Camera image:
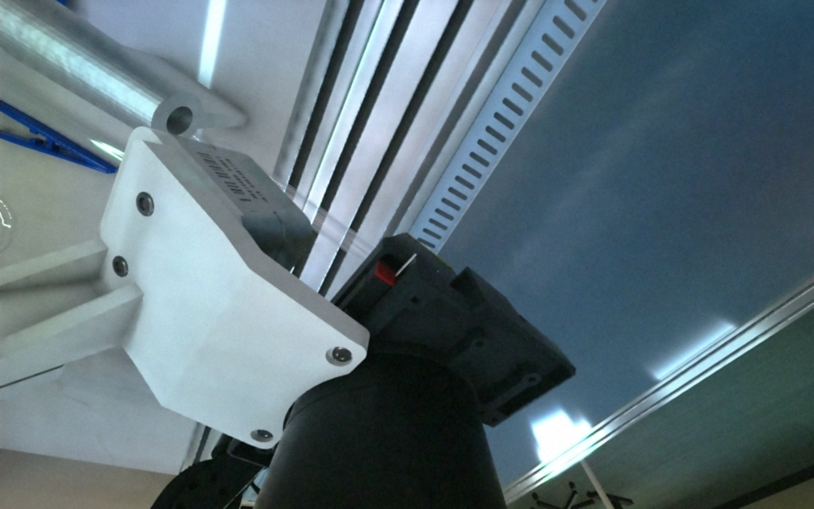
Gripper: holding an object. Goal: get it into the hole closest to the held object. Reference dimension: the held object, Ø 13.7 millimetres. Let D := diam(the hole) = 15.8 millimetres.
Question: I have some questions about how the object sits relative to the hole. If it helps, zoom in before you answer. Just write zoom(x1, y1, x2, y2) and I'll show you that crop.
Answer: zoom(110, 50, 250, 190)
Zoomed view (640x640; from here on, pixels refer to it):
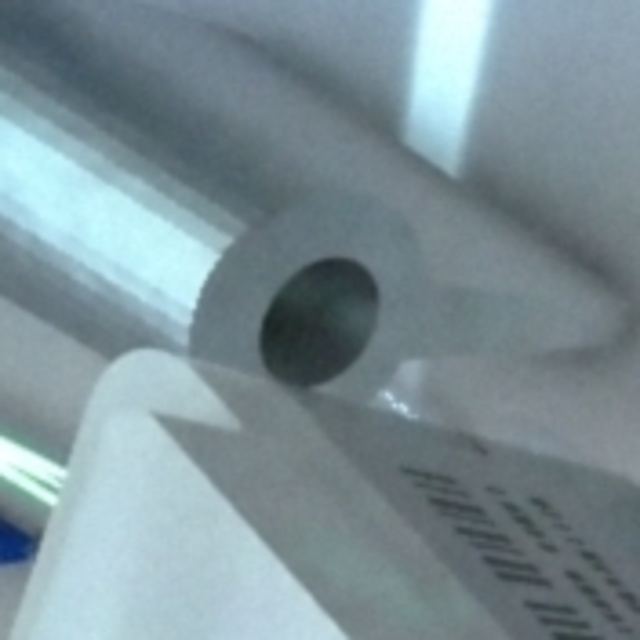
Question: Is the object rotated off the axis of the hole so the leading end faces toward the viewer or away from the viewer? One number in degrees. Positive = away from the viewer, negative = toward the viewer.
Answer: 0
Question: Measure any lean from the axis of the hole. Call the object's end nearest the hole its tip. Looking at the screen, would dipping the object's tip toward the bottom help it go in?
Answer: Yes
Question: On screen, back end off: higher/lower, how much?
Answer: Lower, 3°
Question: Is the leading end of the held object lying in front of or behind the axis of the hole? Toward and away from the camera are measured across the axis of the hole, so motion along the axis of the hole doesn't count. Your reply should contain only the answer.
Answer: In front
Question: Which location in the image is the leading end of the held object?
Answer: [495, 455]
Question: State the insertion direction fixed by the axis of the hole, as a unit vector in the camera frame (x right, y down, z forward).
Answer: [-0.80, -0.52, -0.31]
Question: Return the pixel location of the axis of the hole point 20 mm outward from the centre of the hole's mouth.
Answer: [511, 443]
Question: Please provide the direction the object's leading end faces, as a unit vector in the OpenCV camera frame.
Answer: [-0.76, -0.56, -0.31]
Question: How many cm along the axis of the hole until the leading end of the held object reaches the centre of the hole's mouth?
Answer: 2.04 cm
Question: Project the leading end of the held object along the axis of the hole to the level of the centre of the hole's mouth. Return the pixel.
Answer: [298, 332]
